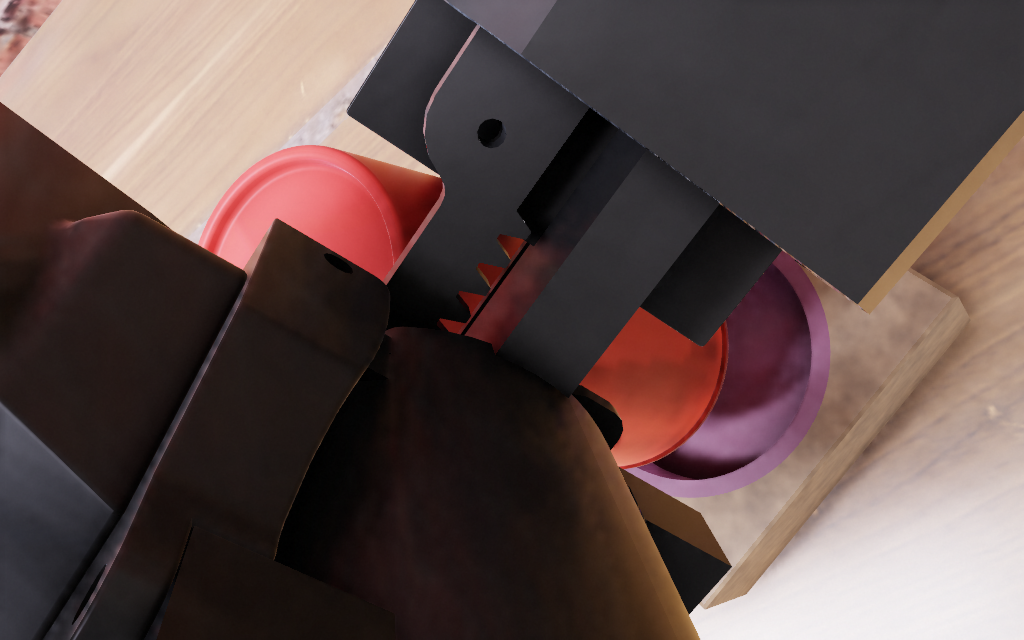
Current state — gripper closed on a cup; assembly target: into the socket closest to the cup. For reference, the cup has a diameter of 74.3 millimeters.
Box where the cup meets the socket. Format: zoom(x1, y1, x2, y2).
zoom(400, 110, 930, 640)
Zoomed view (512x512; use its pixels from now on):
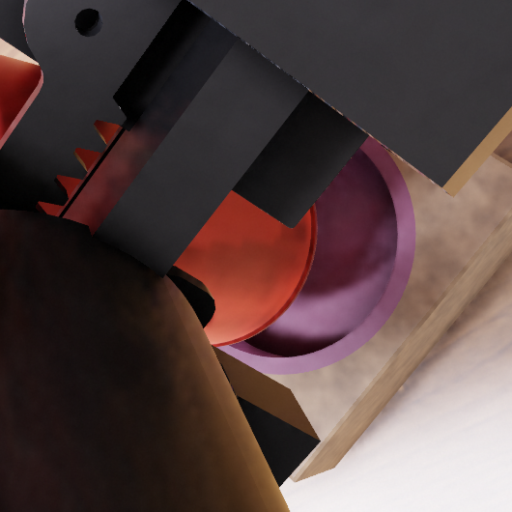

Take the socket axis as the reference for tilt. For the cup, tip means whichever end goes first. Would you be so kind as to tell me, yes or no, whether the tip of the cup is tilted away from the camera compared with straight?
Yes

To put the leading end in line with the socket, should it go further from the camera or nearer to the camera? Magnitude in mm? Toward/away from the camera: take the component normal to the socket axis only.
Nearer, 14.0 mm

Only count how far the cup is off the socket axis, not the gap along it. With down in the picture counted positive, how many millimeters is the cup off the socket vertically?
4.8 mm

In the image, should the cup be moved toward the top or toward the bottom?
Top

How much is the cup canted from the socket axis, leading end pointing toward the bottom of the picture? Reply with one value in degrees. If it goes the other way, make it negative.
-2.6
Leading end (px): (203, 229)
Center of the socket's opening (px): (274, 236)
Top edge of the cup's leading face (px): (236, 117)
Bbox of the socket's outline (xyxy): [169, 120, 397, 357]
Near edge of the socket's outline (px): (391, 272)
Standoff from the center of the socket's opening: 24.0 mm
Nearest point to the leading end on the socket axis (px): (246, 227)
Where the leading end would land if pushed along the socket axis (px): (233, 238)
